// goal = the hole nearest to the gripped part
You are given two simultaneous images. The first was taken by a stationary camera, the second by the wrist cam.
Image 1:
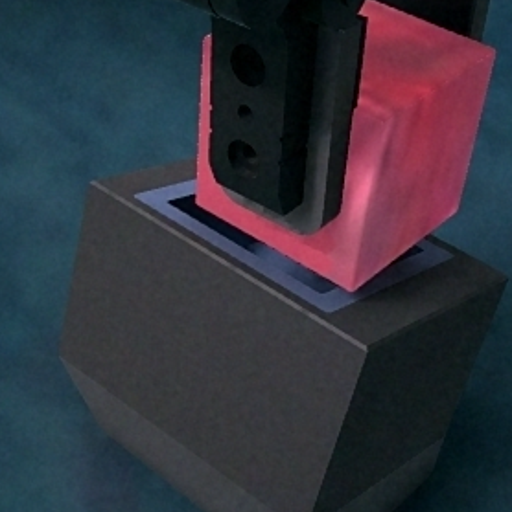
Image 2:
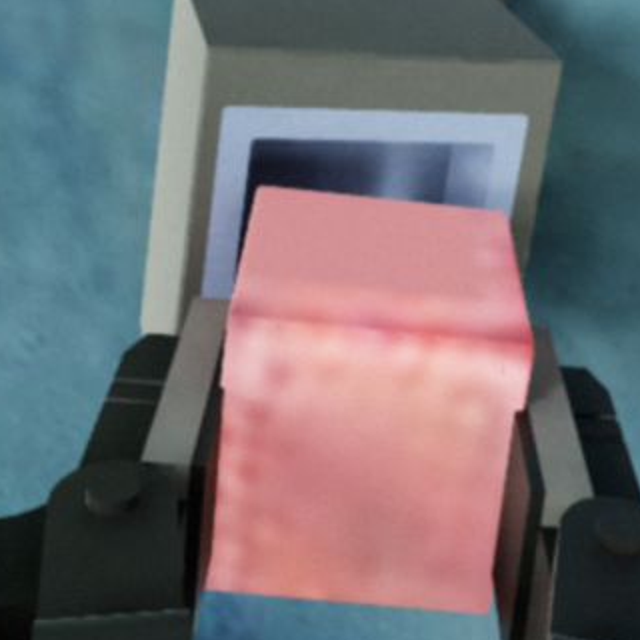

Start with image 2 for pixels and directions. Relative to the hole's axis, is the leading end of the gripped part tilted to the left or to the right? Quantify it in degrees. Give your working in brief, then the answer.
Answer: Leading end at [367, 314]
30 mm back along its center line: [363, 450]
If it were straight, that would be at [427, 451]
The difference has a component of 56.9 px to the left
At about 8.61 px/mm, that's 56.9 / 8.61 = 6.6 mm
Its rear end leans asin(6.6 / 30) = 13° that way, so its leading end points to the right
Answer: right, 13 deg
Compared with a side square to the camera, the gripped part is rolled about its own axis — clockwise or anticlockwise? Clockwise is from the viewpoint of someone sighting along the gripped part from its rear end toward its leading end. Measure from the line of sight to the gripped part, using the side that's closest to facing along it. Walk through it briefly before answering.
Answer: Across its leading end, its midline runs from [245, 302] to [488, 326]
Square to the camera, that would run from [244, 312] to [489, 316]
So it's rolled about 6° clockwise
Answer: clockwise
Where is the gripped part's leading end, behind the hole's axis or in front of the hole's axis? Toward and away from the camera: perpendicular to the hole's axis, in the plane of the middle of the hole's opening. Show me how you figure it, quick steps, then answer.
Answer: Image 2: leading end at [367, 314], hole at [359, 260]
Image 1: leading end at [328, 208], hole at [298, 226]
Let g be the gap along the axis, d the offset away from image 2's camera, and s the offset to the right in image 2
s ≈ -2.1 mm
In image 2 it looks 7.1 mm out along the axis: 0.54 g + 0.84 d + 0.01 s = 7.1
In image 1 it looks 4.8 mm out along the axis: 0.91 g - 0.01 d + 0.41 s = 4.8
Solving: g = 6.3 mm, d = 4.4 mm
Answer: behind
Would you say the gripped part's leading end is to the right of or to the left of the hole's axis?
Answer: left
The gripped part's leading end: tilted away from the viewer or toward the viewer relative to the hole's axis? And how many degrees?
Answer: away, 7 deg
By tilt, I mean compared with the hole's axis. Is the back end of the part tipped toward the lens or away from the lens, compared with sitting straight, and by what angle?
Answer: Toward the lens, 7°
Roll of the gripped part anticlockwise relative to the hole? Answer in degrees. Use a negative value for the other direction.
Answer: +1
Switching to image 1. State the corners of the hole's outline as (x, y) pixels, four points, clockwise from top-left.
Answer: [165, 201], [279, 171], [425, 250], [321, 294]
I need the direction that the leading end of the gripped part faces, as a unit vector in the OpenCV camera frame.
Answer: [-0.08, 0.74, 0.66]
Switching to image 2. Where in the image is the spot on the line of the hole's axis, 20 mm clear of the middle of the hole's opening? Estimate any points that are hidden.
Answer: [395, 338]
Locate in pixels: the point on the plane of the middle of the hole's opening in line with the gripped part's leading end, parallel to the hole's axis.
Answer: [357, 291]
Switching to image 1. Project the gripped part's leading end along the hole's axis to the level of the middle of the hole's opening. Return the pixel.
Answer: [319, 237]
